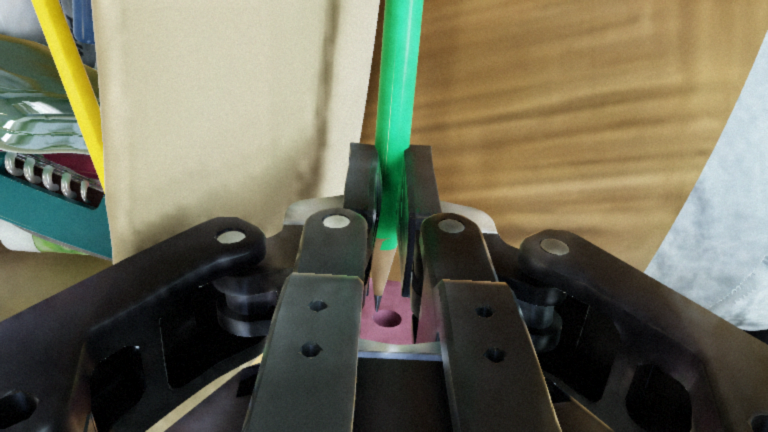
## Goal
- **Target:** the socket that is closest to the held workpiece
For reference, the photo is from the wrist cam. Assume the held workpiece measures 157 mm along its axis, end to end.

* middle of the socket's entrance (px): x=387, y=318
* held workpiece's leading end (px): x=376, y=311
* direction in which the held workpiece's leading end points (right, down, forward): [-0.08, 0.92, 0.40]
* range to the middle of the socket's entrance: 17.4 cm
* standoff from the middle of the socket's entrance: 2.0 mm
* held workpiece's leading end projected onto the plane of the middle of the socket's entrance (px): x=376, y=317
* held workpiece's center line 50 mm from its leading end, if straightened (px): x=390, y=145

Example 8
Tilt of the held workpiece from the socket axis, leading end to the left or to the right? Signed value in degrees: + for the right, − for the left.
0

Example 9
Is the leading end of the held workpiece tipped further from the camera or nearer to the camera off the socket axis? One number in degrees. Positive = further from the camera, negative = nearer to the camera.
-4
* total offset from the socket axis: 3.1 mm
